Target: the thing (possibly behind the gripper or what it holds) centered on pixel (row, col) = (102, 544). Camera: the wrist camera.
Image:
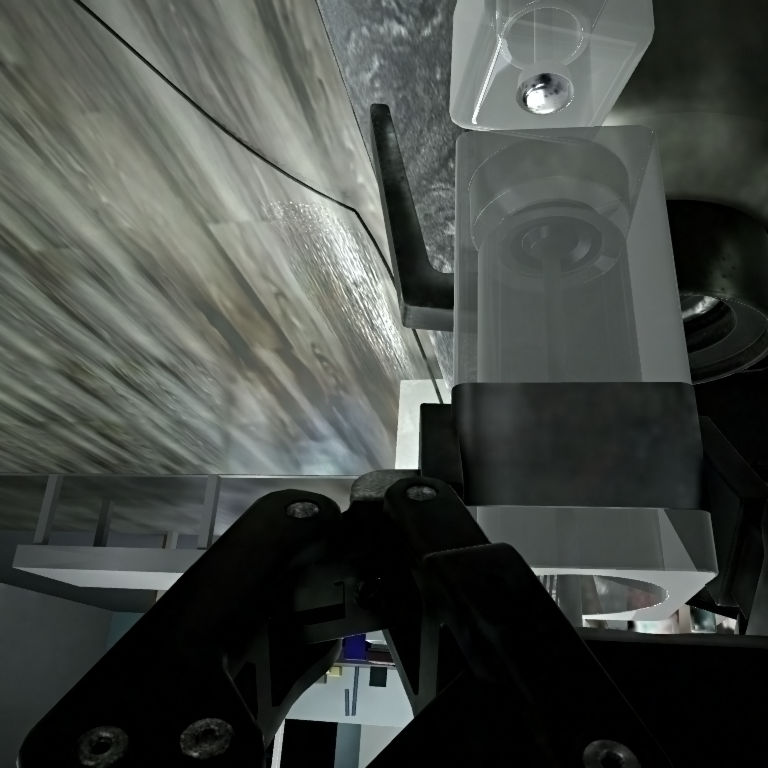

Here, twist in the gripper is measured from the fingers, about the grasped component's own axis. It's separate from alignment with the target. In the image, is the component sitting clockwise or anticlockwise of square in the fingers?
anticlockwise
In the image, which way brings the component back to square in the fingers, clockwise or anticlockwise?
clockwise
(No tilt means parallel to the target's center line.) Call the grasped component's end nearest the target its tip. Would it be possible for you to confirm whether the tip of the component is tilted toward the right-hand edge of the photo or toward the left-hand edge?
It is tilted toward the left-hand edge.
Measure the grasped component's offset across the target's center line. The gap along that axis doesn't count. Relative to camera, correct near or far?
Far
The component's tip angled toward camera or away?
away
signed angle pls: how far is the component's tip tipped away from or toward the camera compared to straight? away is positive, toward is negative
+3.8°
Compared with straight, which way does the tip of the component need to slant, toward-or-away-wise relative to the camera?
Toward the camera
